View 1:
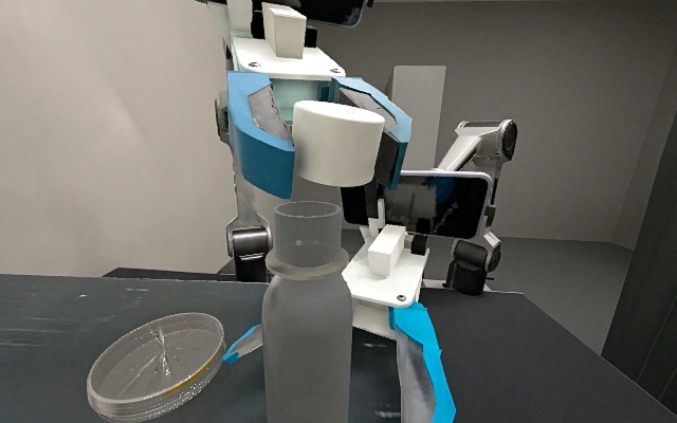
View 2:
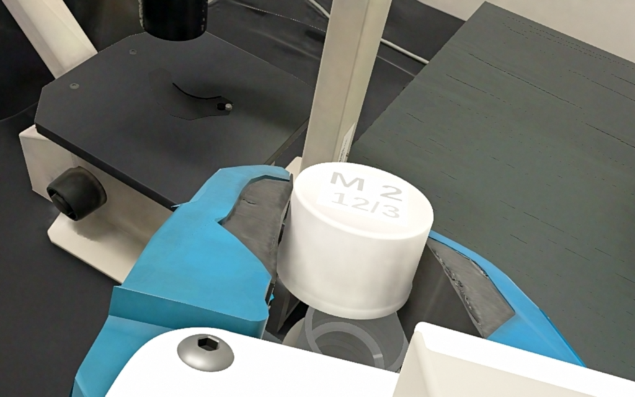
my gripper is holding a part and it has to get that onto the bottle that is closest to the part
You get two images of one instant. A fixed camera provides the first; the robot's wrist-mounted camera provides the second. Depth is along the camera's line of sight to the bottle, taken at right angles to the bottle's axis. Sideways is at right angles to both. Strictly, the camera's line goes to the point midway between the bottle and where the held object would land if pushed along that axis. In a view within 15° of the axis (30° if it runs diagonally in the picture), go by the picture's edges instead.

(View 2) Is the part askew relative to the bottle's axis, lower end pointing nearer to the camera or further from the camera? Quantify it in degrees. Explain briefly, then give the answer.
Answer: Lower end at (343, 270)
20 mm back along its center line: (359, 215)
If it were straight, that would be at (359, 229)
The difference has a component of 15.0 px further from the camera
At about 2.65 px/mm, that's 15.0 / 2.65 = 5.7 mm
Its tail end leans asin(5.7 / 20) = 17° that way, so its lower end points nearer to the camera
So: Nearer, 17°
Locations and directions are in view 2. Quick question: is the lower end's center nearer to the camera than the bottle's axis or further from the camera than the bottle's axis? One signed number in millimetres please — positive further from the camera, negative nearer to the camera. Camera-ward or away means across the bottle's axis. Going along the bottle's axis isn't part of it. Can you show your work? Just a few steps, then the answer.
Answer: View 2: lower end at (343, 270), bottle at (358, 328)
View 1: lower end at (331, 168), bottle at (307, 208)
Let g be the gap along the axis, d the offset away from view 2's camera, and s the offset to the right in view 2
s ≈ -11.4 mm
In view 2 it looks 13.1 mm out along the axis: 0.53 g + 0.84 d + 0.05 s = 13.1
In view 1 it looks 19.6 mm out along the axis: 0.97 g - 0.24 d = 19.6
Solving: g = 21.0 mm, d = 3.0 mm
So: +3.0
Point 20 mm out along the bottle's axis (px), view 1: (307, 169)
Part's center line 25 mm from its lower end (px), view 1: (339, 114)
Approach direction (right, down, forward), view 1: [-0.03, 0.97, 0.25]
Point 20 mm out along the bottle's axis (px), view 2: (374, 296)
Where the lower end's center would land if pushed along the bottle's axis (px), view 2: (329, 306)
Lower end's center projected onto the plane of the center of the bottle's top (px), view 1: (330, 209)
